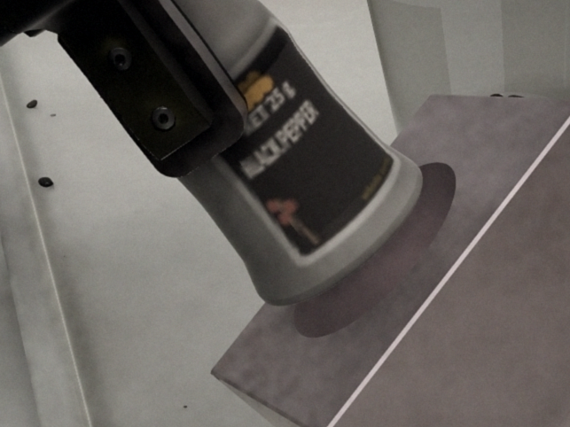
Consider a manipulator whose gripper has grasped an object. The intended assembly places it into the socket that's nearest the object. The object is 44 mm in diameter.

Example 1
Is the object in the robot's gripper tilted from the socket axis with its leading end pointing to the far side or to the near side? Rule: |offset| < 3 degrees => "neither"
neither
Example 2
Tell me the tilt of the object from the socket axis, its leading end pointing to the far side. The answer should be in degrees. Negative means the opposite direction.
1
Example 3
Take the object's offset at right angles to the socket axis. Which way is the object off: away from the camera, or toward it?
away
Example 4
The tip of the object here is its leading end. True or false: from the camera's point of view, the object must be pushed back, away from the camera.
False
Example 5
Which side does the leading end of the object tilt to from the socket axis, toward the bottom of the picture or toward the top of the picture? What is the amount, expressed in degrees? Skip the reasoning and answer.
Down, 7 degrees
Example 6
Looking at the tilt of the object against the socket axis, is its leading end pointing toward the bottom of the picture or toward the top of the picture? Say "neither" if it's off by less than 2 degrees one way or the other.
Down
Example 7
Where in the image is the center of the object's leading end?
(342, 235)
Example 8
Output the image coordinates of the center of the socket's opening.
(372, 248)
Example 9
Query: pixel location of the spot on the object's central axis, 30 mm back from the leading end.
(255, 134)
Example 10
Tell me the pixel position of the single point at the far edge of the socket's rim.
(344, 223)
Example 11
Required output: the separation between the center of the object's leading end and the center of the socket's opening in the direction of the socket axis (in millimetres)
5.5 mm
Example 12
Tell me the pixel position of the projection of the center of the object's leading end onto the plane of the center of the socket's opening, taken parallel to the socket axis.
(360, 251)
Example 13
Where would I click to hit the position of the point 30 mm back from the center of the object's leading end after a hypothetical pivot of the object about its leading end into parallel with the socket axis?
(241, 146)
